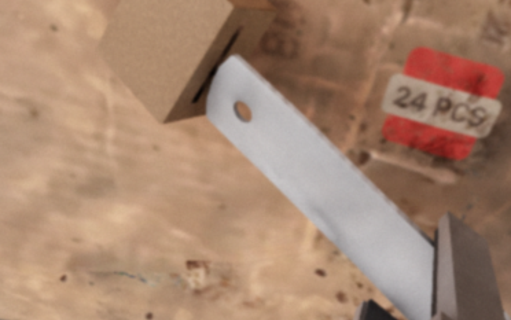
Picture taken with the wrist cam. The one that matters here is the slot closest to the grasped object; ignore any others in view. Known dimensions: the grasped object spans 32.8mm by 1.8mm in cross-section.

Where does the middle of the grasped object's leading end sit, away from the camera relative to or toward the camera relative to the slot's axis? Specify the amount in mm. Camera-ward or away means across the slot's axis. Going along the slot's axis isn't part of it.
Away, 0.1 mm

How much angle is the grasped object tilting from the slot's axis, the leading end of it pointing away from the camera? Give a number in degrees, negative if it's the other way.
-5.2

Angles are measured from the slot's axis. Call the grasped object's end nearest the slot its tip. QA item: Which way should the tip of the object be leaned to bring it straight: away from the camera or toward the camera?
The tip should be leaned 5.2° away from the camera.

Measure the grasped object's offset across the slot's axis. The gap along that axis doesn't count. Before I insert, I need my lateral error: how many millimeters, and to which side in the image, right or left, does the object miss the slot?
3.9 mm, left

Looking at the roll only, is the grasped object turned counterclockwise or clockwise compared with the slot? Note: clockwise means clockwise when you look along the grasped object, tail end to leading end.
Counterclockwise

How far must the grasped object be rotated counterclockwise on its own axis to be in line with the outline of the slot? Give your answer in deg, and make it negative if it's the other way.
-20.0

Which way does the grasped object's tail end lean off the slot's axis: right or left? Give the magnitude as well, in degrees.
Right, 0.8 degrees

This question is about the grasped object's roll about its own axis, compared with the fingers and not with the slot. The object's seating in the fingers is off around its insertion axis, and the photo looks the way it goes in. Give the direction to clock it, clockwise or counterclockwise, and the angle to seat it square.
clockwise, 19.7°

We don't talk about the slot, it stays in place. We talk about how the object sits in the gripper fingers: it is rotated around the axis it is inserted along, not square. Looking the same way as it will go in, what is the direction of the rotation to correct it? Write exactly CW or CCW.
CW

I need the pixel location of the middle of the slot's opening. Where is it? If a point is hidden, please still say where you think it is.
(216, 65)

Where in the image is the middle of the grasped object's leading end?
(214, 79)

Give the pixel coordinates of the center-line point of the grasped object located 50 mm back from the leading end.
(321, 185)

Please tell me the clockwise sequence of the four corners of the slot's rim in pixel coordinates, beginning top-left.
(239, 25), (244, 25), (196, 102), (190, 103)

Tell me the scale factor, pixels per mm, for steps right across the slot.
3.0

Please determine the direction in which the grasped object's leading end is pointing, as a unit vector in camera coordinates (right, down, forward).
[-0.72, -0.65, 0.24]

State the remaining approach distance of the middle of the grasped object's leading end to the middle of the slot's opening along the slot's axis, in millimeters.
3.2 mm

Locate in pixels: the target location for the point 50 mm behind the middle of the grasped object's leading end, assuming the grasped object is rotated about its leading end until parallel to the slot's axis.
(318, 186)
